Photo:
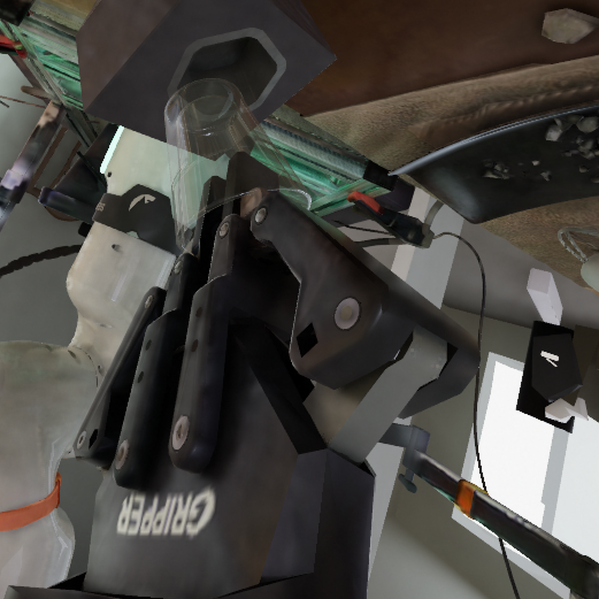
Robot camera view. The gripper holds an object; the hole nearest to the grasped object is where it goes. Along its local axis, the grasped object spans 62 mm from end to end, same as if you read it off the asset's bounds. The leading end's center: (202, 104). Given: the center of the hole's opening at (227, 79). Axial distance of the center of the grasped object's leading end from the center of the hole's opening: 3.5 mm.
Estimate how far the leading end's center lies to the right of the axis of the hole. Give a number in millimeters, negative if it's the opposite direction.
-14.8
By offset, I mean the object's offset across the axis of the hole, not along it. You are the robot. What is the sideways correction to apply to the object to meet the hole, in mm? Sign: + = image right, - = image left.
+14.8 mm
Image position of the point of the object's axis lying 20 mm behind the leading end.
(214, 139)
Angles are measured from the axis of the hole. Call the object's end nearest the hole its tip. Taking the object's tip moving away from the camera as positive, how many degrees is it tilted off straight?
-4°
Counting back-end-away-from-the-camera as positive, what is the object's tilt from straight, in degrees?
4 degrees
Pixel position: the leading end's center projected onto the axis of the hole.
(229, 84)
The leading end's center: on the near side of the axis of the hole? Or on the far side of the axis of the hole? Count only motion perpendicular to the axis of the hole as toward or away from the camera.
Far side
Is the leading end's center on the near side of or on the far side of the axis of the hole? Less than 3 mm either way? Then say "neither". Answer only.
Far side
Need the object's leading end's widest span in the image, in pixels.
78
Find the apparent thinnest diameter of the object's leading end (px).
49
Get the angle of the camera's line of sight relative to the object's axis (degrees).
51
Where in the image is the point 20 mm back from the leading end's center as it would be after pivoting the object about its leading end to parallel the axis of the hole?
(212, 138)
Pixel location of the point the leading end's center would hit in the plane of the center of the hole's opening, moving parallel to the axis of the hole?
(200, 99)
